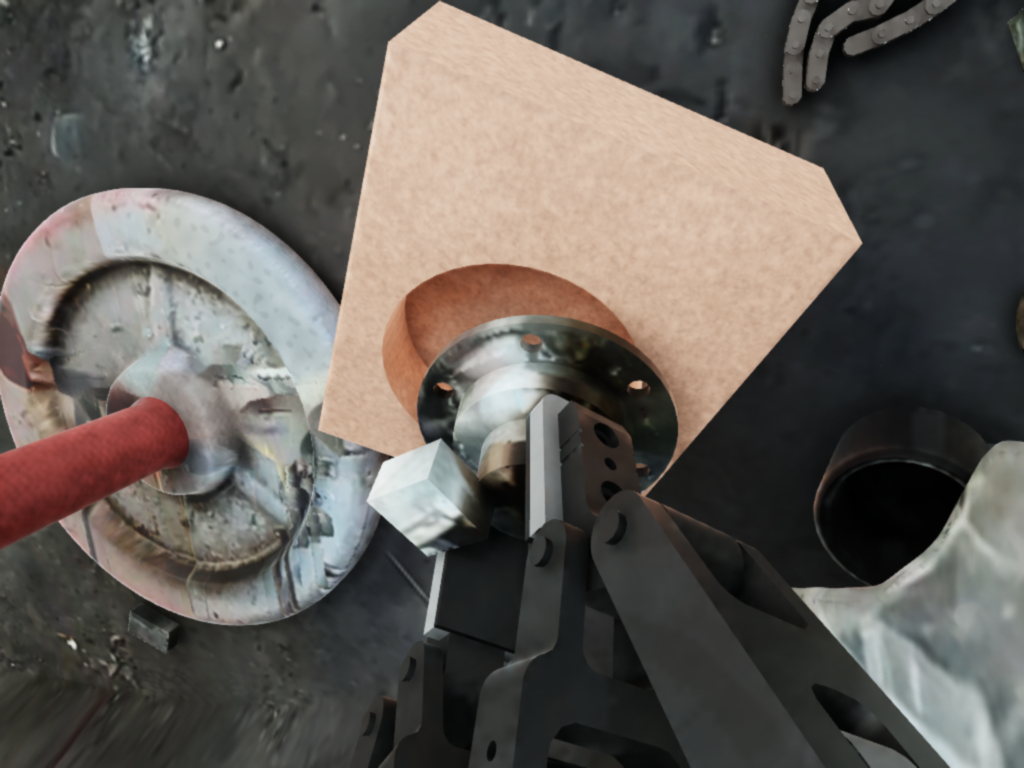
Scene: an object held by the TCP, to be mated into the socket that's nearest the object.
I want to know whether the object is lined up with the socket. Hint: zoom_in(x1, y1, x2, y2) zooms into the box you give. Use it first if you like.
zoom_in(270, 40, 850, 620)
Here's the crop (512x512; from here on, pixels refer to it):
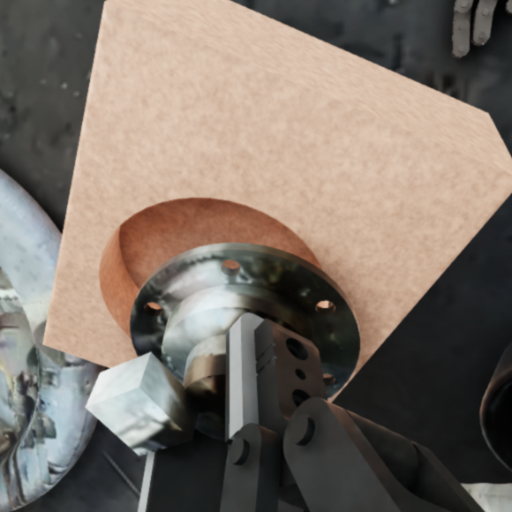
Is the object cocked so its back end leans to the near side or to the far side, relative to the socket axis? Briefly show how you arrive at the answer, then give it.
Leading end at (243, 336)
30 mm back along its center line: (230, 411)
If it were straight, that would be at (229, 414)
The difference has a component of 2.5 px to the near side
At about 2.25 px/mm, that's 2.5 / 2.25 = 1.1 mm
Its back end leans asin(1.1 / 30) = 2° that way, so its leading end points to the far side
Answer: near side
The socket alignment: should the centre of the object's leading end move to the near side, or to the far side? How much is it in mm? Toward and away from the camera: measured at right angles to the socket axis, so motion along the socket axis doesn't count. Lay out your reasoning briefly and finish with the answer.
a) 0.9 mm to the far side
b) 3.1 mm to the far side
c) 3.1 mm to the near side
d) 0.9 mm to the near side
Leading end at (243, 336), socket at (210, 298)
Gap along the axis ≈ 10.3 mm
Pushed straight in, it lands at (247, 313)
Its miss has a component of 7.1 px to the far side
Scale that way ≈ 2.28 px/mm
Offset = 7.1 / 2.28 = 3.1 mm
Answer: c
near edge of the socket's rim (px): (228, 200)
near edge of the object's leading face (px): (266, 244)
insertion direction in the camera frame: [0.16, -0.66, 0.73]
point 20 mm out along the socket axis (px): (199, 343)
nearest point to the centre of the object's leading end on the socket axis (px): (205, 320)
